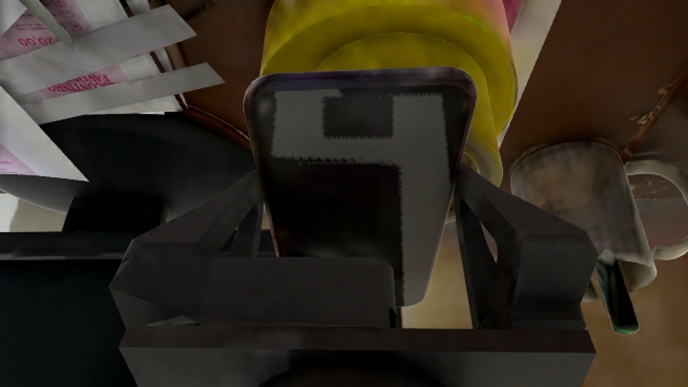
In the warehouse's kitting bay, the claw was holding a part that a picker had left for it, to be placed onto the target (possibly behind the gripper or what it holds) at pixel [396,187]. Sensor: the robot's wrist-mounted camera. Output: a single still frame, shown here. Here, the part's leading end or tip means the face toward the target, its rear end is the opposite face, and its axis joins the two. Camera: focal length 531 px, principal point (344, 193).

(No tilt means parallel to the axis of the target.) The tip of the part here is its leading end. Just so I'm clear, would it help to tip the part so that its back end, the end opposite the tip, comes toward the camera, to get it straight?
No
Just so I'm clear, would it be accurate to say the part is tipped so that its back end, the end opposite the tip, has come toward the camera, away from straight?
Yes
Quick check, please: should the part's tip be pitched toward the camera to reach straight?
Yes
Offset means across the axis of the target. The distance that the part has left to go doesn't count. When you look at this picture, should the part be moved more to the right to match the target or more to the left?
right
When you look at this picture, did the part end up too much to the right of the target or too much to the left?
left
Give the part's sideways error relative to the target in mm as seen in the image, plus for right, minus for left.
-17 mm
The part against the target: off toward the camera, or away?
toward the camera
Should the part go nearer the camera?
No
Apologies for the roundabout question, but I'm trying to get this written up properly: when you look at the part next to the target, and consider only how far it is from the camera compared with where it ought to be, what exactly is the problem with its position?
It's too close to the camera
